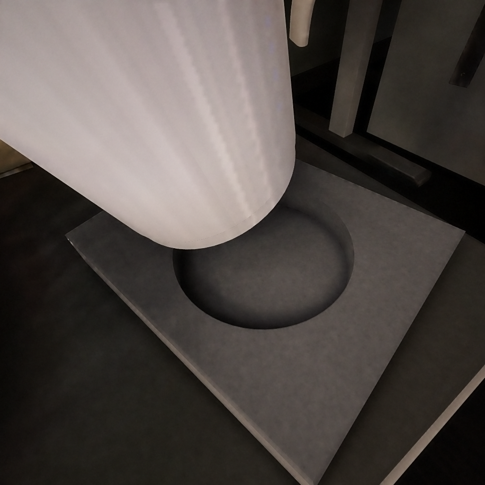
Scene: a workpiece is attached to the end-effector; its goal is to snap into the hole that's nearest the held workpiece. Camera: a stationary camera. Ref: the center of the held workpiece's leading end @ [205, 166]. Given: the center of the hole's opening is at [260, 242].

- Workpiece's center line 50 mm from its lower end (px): [113, 15]
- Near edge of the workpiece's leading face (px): [216, 245]
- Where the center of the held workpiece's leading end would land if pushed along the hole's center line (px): [214, 212]
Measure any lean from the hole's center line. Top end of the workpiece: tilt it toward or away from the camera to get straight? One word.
away
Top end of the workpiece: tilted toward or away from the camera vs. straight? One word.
toward
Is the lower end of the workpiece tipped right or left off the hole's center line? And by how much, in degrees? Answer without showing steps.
Right, 14.0 degrees
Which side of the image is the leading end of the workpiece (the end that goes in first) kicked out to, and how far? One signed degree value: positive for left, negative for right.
-14.0°
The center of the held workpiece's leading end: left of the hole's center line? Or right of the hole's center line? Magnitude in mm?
Left, 17 mm
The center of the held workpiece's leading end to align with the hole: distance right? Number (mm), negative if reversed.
17
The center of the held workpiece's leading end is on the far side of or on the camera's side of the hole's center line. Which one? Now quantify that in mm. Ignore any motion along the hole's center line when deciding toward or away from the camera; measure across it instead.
Far side, 19 mm
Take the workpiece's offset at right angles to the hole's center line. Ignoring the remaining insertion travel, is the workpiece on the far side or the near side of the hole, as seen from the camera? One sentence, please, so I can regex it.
It is on the far side.
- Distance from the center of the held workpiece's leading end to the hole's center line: 25 mm
